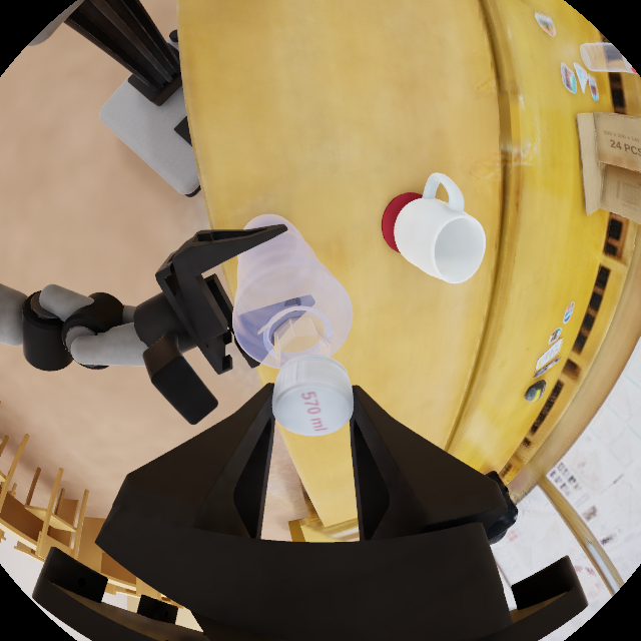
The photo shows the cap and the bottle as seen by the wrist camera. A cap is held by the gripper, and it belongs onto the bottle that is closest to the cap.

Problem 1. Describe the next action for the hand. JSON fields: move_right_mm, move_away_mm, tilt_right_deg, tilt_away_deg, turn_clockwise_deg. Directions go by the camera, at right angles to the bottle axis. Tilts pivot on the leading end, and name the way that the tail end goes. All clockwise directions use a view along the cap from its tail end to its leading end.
{"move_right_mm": 0.1, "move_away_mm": -3.1, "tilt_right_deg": 12, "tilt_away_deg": 5, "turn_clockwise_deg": 0}

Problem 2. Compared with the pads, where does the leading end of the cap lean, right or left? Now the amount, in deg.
Left, 0.4 deg
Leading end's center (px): (313, 382)
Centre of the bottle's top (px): (304, 356)
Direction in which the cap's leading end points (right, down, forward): [-0.01, -0.48, 0.88]

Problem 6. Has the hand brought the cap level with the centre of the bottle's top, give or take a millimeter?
No
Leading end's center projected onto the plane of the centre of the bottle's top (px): (305, 361)
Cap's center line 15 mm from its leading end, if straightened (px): (321, 406)
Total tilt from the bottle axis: 13.3 deg
